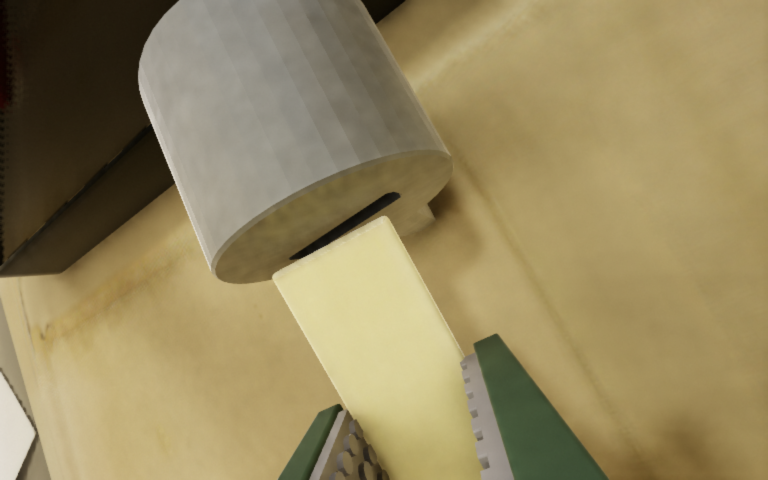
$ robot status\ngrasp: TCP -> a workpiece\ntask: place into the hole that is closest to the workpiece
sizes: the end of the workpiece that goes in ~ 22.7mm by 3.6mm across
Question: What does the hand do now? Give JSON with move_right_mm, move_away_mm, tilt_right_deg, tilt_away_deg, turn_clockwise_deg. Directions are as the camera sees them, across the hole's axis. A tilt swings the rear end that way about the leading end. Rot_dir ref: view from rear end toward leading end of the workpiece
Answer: {"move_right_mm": 3.8, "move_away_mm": 7.5, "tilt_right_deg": -3, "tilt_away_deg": -15, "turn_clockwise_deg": -14}
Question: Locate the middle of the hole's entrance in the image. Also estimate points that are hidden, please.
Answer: [343, 228]
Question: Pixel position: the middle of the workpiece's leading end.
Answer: [327, 244]
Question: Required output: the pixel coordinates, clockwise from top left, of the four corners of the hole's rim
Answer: [285, 260], [390, 190], [404, 194], [306, 258]
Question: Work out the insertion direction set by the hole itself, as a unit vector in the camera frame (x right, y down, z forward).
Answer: [-0.45, -0.88, 0.18]
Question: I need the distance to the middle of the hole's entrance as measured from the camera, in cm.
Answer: 6.8 cm
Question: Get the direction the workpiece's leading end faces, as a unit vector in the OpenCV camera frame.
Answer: [-0.48, -0.88, -0.08]
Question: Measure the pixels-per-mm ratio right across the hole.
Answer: 5.2
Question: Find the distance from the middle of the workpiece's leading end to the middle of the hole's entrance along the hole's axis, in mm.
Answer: 3.3
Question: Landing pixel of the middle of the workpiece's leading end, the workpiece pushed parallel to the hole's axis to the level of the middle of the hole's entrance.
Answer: [319, 227]
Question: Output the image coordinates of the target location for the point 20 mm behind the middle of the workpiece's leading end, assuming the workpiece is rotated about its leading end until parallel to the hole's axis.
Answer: [379, 354]
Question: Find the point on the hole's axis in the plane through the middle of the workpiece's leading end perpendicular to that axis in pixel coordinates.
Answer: [350, 243]
